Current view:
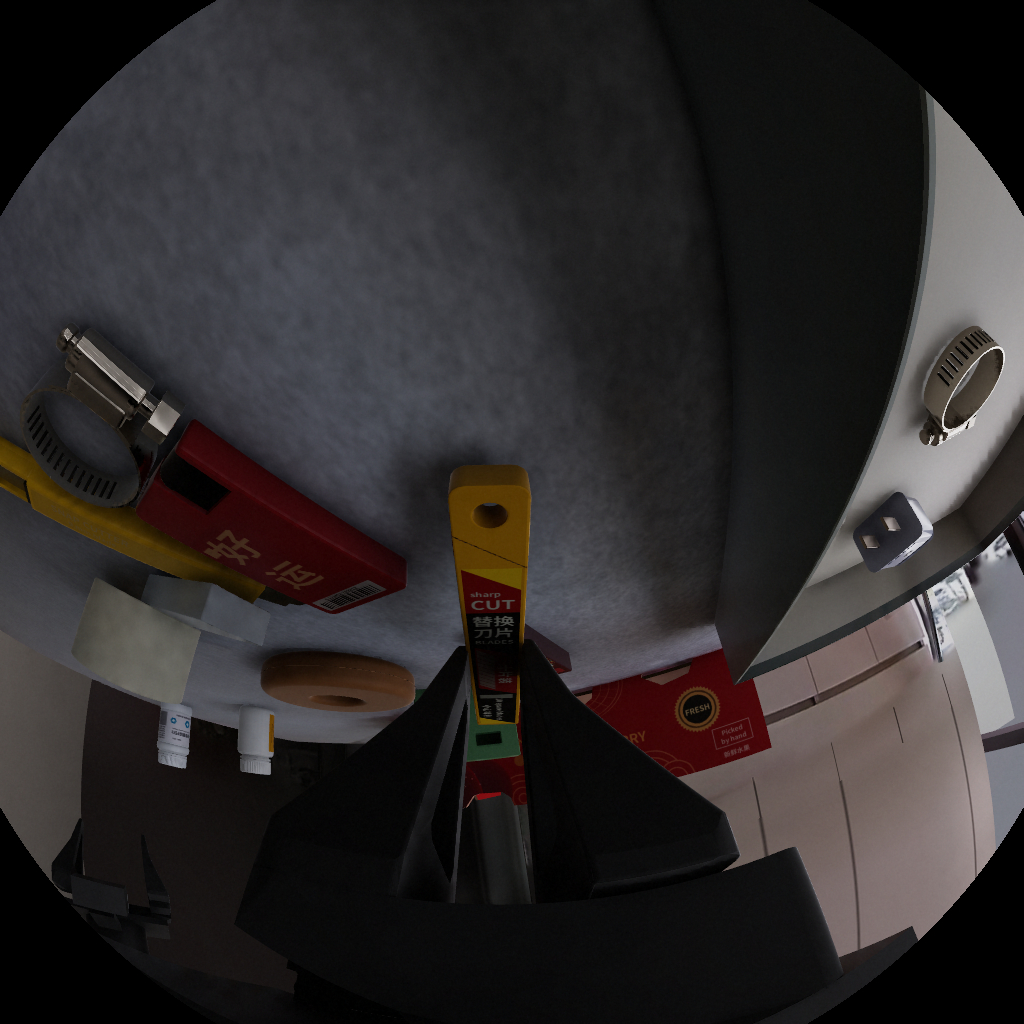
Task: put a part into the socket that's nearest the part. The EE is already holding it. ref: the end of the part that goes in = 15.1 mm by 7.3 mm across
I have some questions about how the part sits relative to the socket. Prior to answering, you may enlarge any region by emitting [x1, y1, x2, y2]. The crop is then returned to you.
[420, 640, 550, 770]
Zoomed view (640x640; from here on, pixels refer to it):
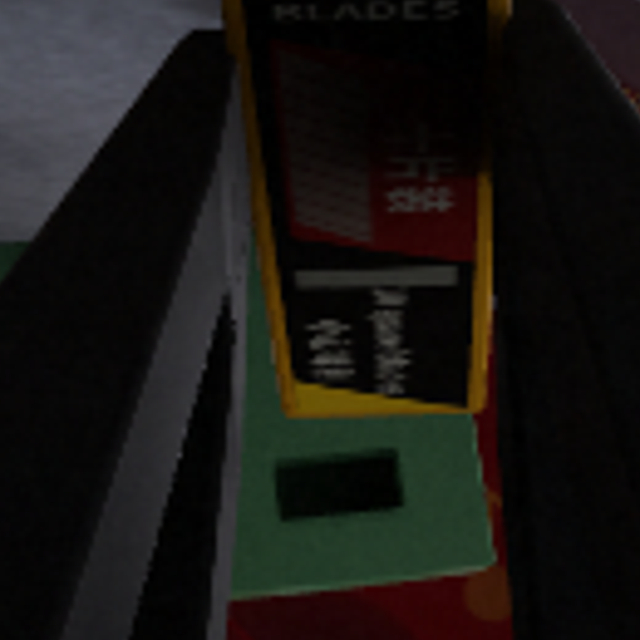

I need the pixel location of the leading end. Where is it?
[382, 375]

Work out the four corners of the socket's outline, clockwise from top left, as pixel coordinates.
[272, 460], [396, 446], [405, 507], [279, 521]

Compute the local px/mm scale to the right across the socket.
7.9

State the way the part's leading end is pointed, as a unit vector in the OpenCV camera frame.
[-0.01, 0.79, 0.62]

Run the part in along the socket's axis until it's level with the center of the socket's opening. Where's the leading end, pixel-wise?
[338, 489]

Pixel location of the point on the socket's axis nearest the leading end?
[381, 366]

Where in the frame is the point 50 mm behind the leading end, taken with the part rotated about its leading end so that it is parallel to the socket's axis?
[429, 247]

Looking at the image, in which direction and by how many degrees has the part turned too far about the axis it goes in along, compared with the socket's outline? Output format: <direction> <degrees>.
clockwise 6

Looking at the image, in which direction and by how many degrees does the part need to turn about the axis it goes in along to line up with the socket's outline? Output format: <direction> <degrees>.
counterclockwise 6

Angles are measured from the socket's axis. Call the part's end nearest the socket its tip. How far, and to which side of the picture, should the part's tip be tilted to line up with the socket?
4° to the left

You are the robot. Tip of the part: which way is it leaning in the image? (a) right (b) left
a

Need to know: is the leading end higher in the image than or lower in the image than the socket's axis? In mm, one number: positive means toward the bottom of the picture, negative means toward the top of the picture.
0.7

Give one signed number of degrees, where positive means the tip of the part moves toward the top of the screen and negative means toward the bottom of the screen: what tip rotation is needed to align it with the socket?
15

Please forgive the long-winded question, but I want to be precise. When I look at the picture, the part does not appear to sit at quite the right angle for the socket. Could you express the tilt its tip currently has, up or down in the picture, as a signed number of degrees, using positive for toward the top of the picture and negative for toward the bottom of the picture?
-15°

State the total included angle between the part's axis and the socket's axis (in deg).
16°
